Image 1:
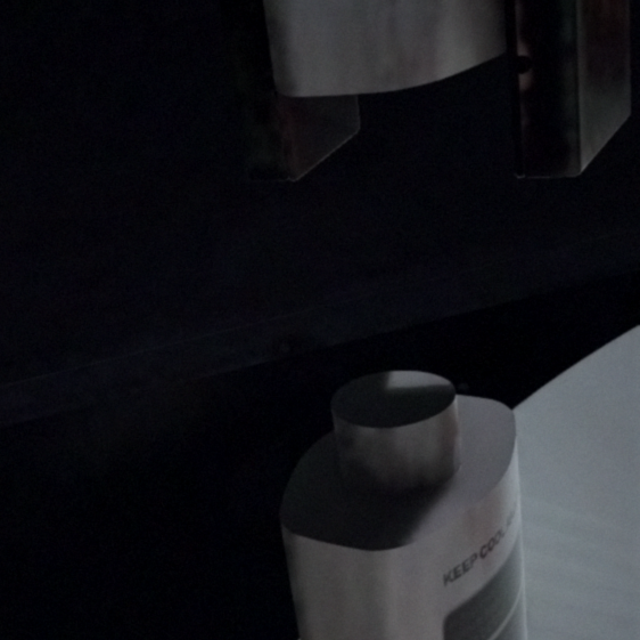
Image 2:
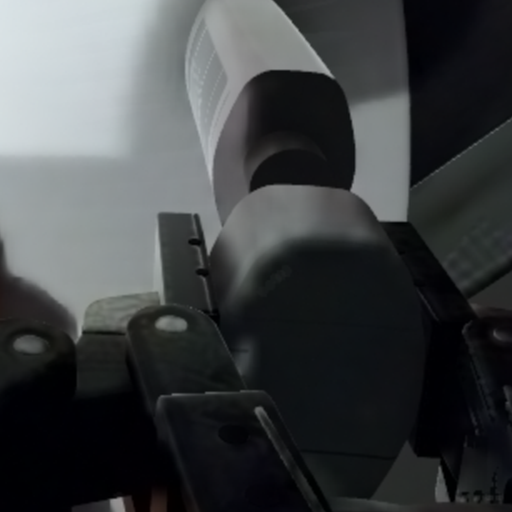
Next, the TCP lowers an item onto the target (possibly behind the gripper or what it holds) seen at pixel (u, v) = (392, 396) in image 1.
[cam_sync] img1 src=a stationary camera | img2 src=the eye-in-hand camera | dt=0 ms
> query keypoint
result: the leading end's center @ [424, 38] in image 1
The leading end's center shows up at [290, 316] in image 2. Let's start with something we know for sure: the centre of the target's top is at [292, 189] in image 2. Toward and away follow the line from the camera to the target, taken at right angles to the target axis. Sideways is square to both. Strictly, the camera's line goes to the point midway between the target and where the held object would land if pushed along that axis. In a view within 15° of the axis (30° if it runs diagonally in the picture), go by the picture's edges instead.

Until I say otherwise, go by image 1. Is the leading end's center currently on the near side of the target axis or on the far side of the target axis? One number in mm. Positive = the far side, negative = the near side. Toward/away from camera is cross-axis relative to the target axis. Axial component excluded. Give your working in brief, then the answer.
Image 1: leading end at [424, 38], target at [392, 396]
Image 2: leading end at [290, 316], target at [292, 189]
Let g be the gap along the axis, d the offset away from image 1's camera, and s the offset to the right in image 1
s ≈ 8.6 mm
In image 1 it looks 44.0 mm out along the axis: 0.88 g + 0.47 d - 0.01 s = 44.0
In image 2 it looks 18.5 mm out along the axis: 0.41 g + 0.91 d - 0.03 s = 18.5
Solving: g = 51.5 mm, d = -2.6 mm
=> -2.6
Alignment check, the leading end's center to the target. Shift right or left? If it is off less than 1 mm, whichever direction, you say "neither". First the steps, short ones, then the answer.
Leading end at [424, 38], target at [392, 396]
Gap along the axis ≈ 51.3 mm
Pushed straight on, it lands at [454, 398]
Its miss has a component of 61.3 px right
Scale that way ≈ 7.12 px/mm
Offset = 61.3 / 7.12 = 8.6 mm
=> Left
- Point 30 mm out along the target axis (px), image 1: [371, 205]
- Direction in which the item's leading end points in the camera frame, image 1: [0.24, 0.86, 0.46]
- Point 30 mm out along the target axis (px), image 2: [320, 251]
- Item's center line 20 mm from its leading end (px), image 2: [314, 386]
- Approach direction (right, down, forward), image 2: [0.04, -0.32, 0.95]
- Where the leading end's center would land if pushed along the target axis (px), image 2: [249, 193]
